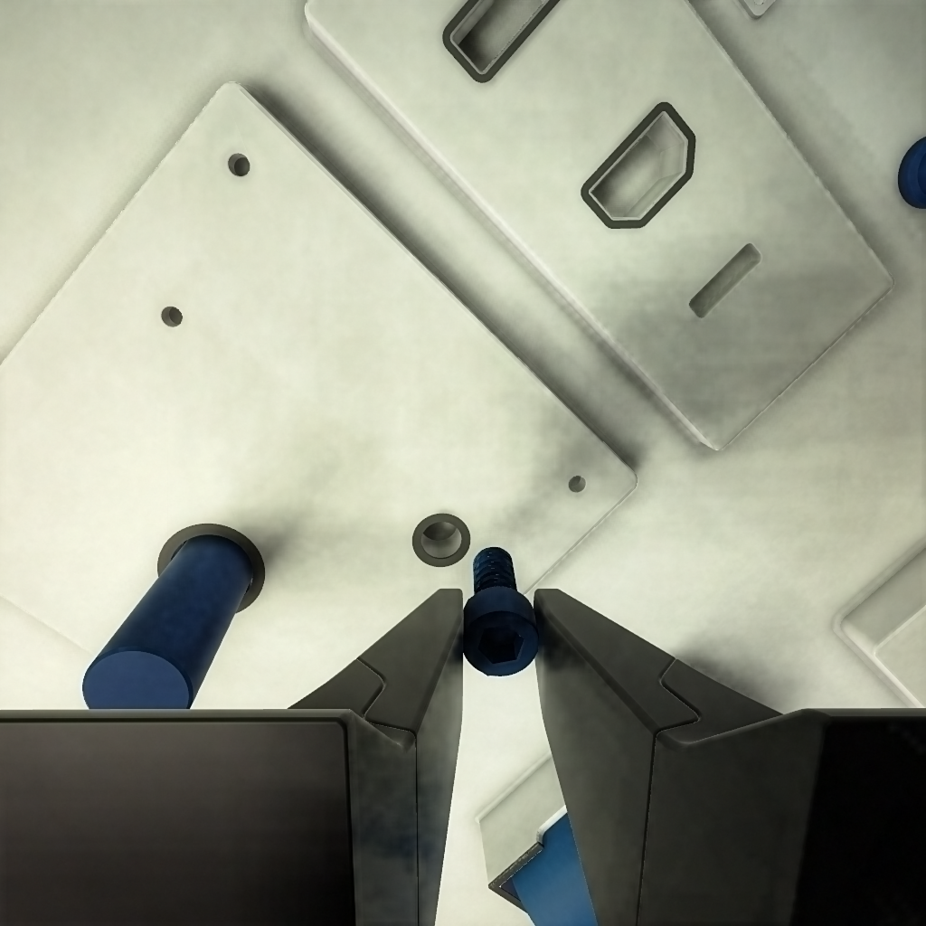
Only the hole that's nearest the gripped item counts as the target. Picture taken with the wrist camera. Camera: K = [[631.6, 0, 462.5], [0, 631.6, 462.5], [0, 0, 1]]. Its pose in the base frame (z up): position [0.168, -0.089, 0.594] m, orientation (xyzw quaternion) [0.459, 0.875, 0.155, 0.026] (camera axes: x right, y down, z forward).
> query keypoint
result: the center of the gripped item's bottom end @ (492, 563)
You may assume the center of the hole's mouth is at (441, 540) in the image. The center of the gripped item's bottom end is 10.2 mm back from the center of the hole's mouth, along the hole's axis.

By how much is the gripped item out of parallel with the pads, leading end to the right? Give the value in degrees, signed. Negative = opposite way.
1
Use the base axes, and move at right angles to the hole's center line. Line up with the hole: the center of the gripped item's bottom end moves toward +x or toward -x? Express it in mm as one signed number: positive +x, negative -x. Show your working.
Move to the right ≈ -9.4 mm, along [-0.74, 0.67, 0.00]
Move further from the camera ≈ -3.0 mm, along [0.67, 0.74, 0.00]
x: -9.4 × -0.74 + -3.0 × 0.67 = 4.9 mm
=> 4.9
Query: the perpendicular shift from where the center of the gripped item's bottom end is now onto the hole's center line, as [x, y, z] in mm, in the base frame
[5.0, -8.6, 0.0]
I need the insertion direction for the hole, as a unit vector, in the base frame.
[0.00, 0.00, -1.00]
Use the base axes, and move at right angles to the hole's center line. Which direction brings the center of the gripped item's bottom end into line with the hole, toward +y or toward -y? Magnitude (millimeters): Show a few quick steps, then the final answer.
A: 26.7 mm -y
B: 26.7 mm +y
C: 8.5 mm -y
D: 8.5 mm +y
Move to the right ≈ -9.4 mm, along [-0.74, 0.67, 0.00]
Move further from the camera ≈ -3.0 mm, along [0.67, 0.74, 0.00]
y: -9.4 × 0.67 + -3.0 × 0.74 = -8.5 mm
=> C
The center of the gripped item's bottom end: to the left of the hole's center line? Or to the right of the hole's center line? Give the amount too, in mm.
Right, 9.4 mm
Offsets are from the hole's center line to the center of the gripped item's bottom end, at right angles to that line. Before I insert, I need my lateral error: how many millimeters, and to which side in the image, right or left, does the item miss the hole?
9.4 mm, right
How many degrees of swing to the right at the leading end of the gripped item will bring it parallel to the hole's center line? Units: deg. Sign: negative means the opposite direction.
-6
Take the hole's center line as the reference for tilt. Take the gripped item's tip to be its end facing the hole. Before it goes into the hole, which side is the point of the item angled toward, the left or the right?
It's angled toward the right.
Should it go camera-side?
Yes.
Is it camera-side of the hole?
No.
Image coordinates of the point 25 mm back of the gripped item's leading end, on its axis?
(499, 632)
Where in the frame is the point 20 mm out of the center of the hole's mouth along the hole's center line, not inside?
(448, 584)
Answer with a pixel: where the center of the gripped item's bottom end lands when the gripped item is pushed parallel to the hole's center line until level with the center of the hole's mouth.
(486, 542)
